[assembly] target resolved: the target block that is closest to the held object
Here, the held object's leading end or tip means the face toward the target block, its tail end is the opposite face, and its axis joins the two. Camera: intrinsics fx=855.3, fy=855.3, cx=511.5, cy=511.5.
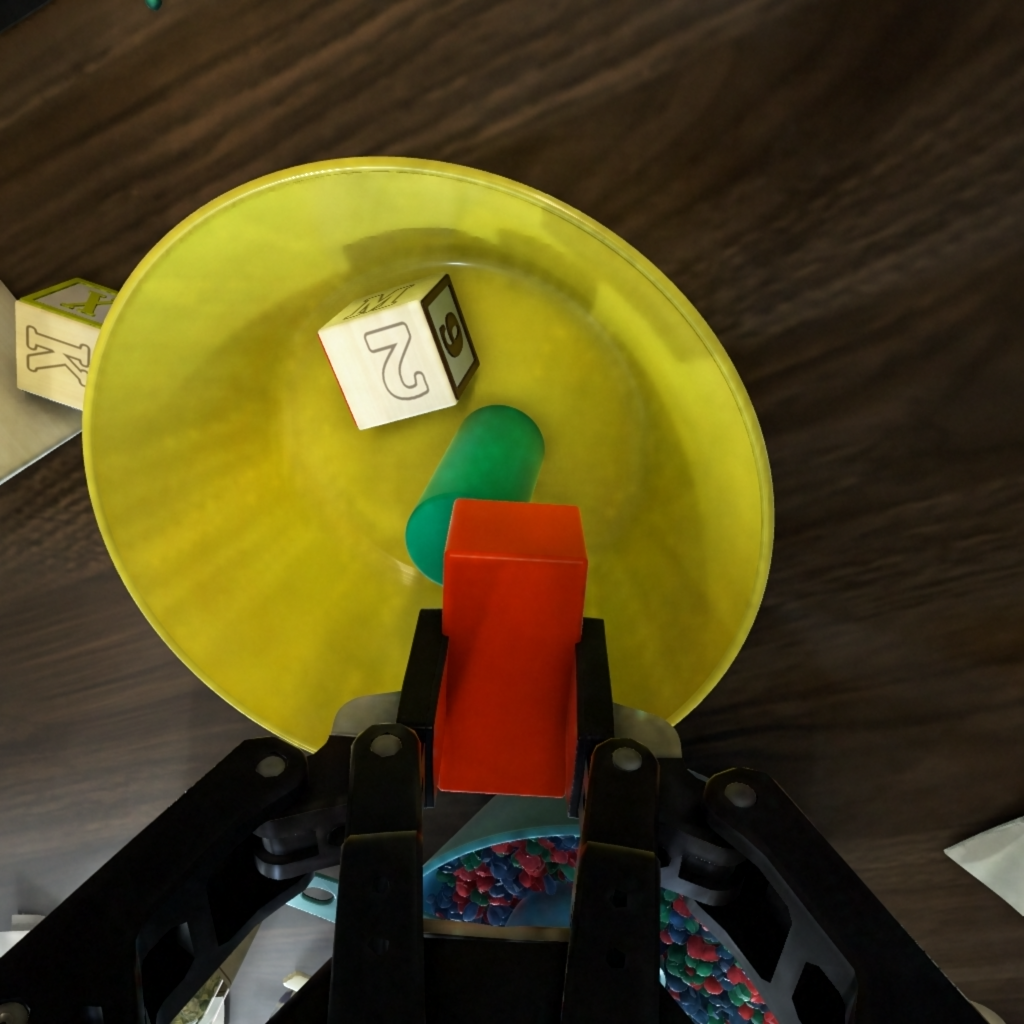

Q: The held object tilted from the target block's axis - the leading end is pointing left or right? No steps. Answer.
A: Left

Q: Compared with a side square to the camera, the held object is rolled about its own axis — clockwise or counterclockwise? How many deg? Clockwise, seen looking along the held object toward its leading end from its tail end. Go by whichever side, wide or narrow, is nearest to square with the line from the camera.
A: Clockwise, 1°

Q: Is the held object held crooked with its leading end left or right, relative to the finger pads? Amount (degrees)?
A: 0°

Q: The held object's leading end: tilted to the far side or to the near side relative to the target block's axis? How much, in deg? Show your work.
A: Leading end at (510, 614)
20 mm back along its center line: (508, 659)
If it were straight, that would be at (494, 665)
The difference has a component of 10.2 px to the near side
At about 3.54 px/mm, that's 10.2 / 3.54 = 2.9 mm
Its tail end leans asin(2.9 / 20) = 8° that way, so its leading end points to the far side
=> Far side, 8°

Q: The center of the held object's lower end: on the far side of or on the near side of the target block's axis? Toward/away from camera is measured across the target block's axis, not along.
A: Far side

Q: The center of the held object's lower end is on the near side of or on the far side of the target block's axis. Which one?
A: Far side

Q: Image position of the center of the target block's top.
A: (458, 544)

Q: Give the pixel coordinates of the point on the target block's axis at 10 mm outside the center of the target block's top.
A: (449, 565)

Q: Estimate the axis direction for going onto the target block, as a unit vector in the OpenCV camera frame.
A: [0.17, -0.47, 0.87]

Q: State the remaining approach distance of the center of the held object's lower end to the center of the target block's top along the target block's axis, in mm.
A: 13.0 mm

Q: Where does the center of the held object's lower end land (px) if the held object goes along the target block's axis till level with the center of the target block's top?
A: (519, 585)
